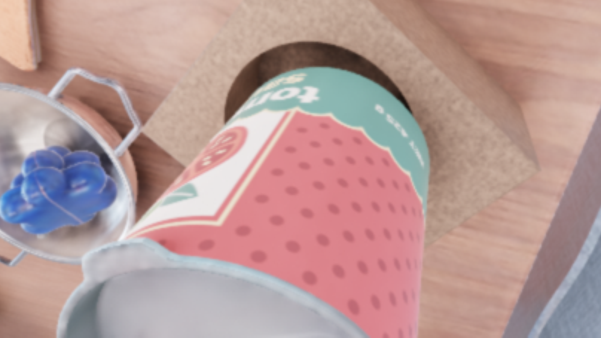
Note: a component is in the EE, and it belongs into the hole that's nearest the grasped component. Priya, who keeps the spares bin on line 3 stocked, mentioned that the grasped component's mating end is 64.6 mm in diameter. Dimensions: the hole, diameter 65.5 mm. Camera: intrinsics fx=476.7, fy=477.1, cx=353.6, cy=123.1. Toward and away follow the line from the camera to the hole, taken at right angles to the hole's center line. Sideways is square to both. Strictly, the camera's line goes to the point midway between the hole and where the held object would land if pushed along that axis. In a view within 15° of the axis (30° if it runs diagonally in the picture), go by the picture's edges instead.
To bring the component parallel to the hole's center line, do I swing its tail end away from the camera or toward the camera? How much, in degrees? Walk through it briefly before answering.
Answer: Leading end at (329, 159)
50 mm back along its center line: (282, 270)
If it were straight, that would be at (283, 268)
The difference has a component of 2.5 px away from the camera
At about 3.04 px/mm, that's 2.5 / 3.04 = 0.8 mm
Its tail end leans asin(0.8 / 50) = 1° that way, so its leading end points toward the camera
So: 1° toward

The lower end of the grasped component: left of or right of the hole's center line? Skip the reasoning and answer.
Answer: Right

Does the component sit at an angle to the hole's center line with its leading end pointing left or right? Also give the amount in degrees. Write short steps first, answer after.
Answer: Leading end at (329, 159)
50 mm back along its center line: (282, 270)
If it were straight, that would be at (283, 268)
The difference has a component of 0.3 px left
At about 4.26 px/mm, that's 0.3 / 4.26 = 0.1 mm
Its tail end leans asin(0.1 / 50) = 0° that way
So: 0°

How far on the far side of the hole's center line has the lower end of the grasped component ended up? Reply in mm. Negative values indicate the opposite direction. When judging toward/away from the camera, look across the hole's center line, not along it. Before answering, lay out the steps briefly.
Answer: Leading end at (329, 159), hole at (317, 137)
Gap along the axis ≈ 4.6 mm
Pushed straight in, it lands at (332, 152)
Its miss has a component of 7.2 px away from the camera
Scale that way ≈ 2.54 px/mm
Offset = 7.2 / 2.54 = 2.8 mm
So: 2.8

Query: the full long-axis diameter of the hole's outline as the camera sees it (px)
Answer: 199

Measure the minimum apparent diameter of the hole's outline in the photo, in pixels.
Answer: 168

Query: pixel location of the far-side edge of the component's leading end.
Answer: (298, 226)

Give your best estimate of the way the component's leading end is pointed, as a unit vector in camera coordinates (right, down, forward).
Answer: [0.18, -0.46, 0.87]

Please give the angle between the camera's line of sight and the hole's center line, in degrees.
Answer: 32

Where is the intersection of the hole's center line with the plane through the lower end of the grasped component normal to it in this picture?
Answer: (314, 144)
